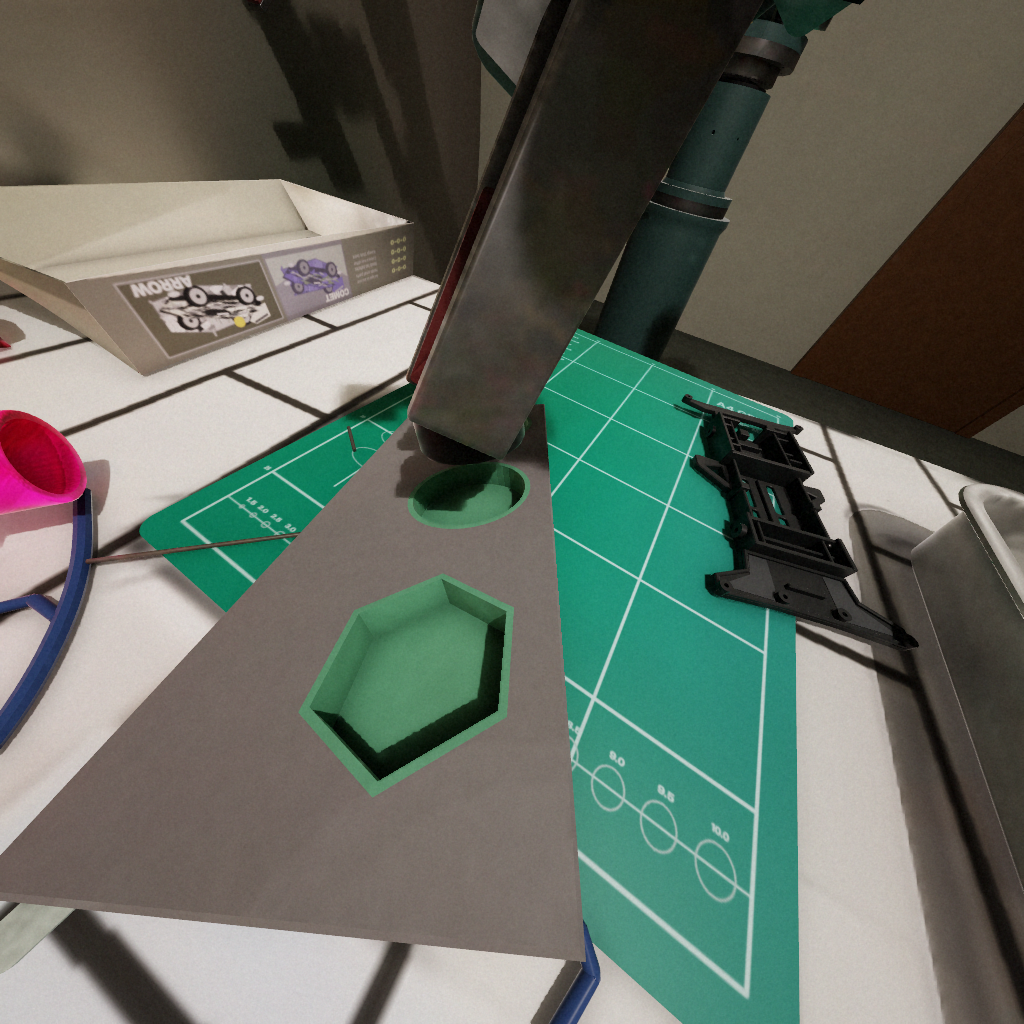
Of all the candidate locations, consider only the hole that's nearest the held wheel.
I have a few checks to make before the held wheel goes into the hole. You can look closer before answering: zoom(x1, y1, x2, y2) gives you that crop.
zoom(350, 350, 600, 600)
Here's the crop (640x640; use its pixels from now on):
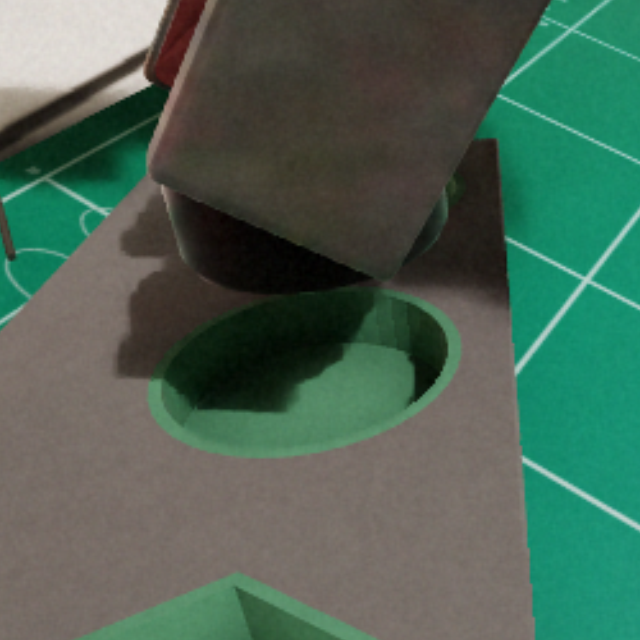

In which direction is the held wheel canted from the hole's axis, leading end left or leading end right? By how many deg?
0 deg

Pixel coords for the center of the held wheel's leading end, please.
(316, 237)

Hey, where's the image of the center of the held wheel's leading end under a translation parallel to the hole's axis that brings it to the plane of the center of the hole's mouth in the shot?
(338, 351)

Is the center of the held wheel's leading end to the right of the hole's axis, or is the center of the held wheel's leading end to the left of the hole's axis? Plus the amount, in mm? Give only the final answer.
Right, 3.4 mm

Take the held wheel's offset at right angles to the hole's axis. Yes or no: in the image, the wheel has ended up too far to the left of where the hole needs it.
No

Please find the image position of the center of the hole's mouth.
(305, 358)

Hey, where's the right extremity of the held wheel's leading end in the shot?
(445, 215)

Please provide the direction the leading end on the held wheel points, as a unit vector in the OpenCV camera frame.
[0.10, 0.82, 0.57]

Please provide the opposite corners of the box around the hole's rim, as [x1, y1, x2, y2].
[162, 291, 447, 448]

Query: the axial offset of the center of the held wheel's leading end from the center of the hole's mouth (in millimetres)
12.4 mm
